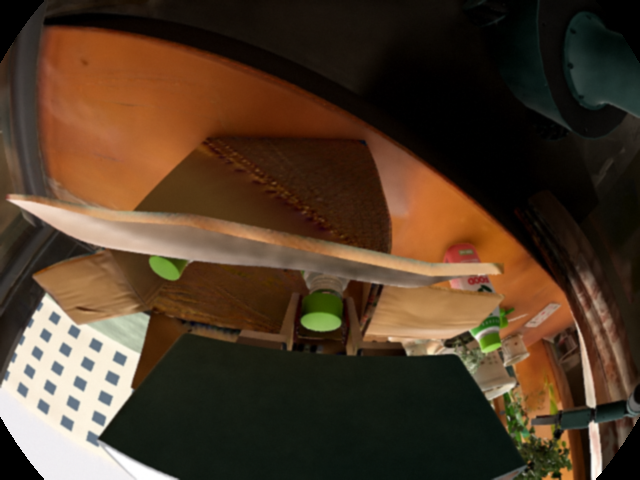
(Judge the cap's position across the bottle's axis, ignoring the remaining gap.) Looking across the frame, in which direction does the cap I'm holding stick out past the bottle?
To the left.
